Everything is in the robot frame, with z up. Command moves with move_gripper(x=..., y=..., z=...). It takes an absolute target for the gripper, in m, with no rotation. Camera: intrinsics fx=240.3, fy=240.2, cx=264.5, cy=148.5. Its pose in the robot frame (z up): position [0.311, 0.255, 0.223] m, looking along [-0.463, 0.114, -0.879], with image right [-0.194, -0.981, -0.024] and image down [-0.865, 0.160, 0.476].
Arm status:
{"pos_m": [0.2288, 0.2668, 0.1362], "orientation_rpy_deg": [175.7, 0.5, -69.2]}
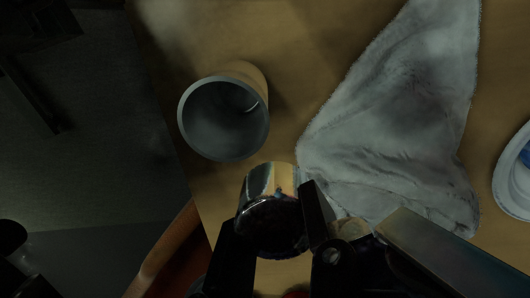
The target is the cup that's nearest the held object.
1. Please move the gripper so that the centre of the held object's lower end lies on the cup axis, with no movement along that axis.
move_gripper(x=0.2597, y=0.2941, z=0.1362)
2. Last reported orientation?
[175.7, 0.5, -69.2]
